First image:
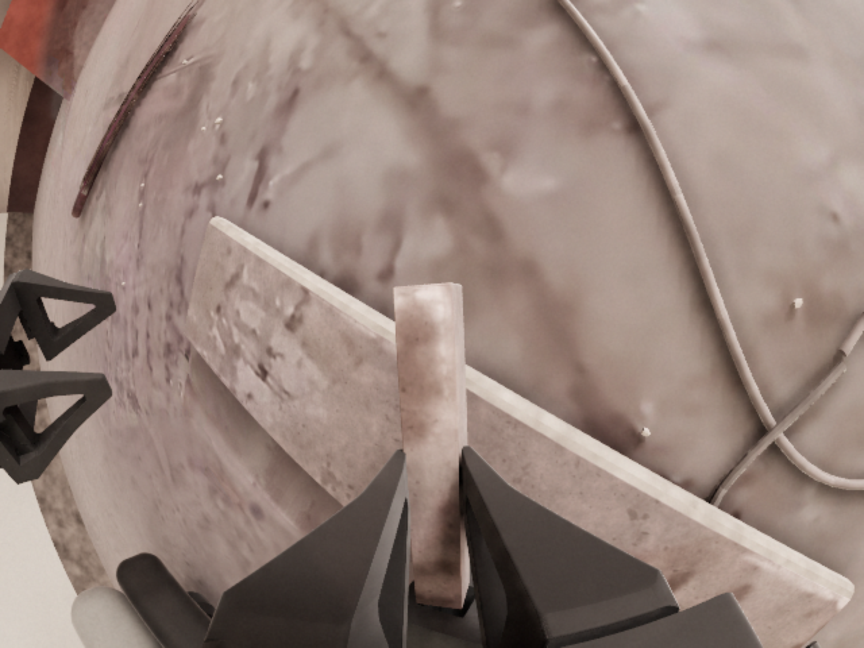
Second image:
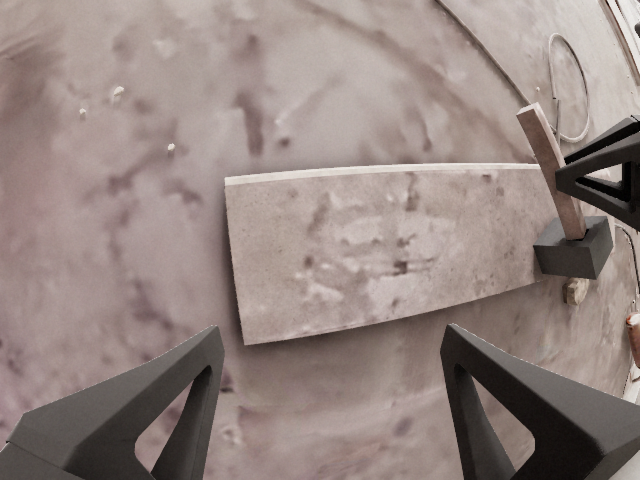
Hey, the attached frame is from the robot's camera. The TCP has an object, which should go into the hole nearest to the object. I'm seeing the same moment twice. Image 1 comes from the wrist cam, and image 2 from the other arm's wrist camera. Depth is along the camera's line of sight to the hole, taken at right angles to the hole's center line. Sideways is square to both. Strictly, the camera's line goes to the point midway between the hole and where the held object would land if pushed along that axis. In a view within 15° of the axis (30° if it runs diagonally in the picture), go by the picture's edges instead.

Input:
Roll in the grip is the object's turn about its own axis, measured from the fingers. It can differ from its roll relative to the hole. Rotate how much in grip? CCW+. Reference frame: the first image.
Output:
+15°
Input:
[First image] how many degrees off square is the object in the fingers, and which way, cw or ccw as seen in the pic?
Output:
15° cw
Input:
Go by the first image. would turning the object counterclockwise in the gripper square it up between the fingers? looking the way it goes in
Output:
yes
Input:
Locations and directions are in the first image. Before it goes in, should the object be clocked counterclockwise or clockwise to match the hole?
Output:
clockwise
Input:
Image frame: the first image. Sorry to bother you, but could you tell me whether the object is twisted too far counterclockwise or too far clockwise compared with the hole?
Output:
Counterclockwise
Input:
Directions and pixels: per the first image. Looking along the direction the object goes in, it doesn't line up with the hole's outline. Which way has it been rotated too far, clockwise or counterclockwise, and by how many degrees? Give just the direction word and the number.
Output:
counterclockwise 12
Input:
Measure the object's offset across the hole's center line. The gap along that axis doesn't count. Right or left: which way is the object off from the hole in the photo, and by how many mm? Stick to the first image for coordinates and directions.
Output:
Left, 2.1 mm
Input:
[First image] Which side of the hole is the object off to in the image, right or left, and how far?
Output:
Left, 2.1 mm
